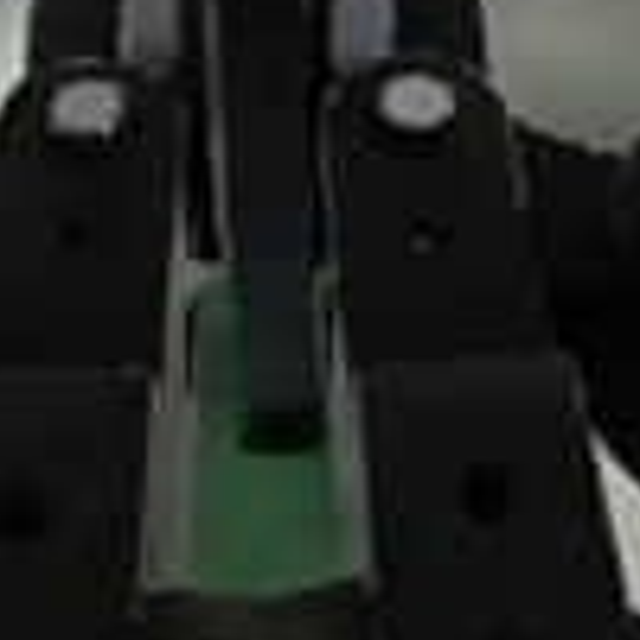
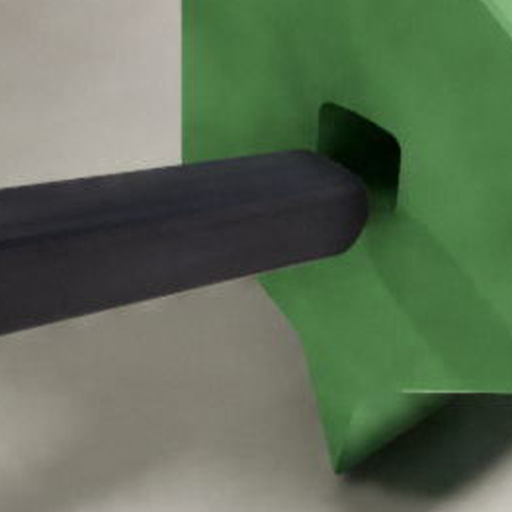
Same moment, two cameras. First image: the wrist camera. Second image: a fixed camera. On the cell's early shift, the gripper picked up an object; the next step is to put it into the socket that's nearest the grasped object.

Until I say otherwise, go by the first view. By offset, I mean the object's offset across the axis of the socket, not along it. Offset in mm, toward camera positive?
-3.4 mm
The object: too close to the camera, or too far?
Too far
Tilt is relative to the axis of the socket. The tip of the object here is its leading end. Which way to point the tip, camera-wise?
Toward the camera.
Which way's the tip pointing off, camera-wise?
Away from the camera.
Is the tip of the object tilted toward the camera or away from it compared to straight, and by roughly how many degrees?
Away from the camera, 11.6°
